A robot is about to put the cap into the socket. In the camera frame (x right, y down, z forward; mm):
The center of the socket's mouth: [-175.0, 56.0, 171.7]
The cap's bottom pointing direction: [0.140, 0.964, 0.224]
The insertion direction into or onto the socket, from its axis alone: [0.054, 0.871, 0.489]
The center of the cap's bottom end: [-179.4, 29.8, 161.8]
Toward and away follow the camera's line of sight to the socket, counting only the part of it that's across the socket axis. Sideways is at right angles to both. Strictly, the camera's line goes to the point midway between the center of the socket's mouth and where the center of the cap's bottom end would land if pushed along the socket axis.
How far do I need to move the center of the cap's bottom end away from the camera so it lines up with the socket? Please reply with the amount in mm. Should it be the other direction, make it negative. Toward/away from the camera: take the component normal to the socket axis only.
-4.7
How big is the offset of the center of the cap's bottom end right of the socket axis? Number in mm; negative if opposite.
1.8
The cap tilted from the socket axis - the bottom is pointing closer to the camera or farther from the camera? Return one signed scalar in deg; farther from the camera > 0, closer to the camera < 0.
-13
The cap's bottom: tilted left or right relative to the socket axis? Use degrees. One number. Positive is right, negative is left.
-10
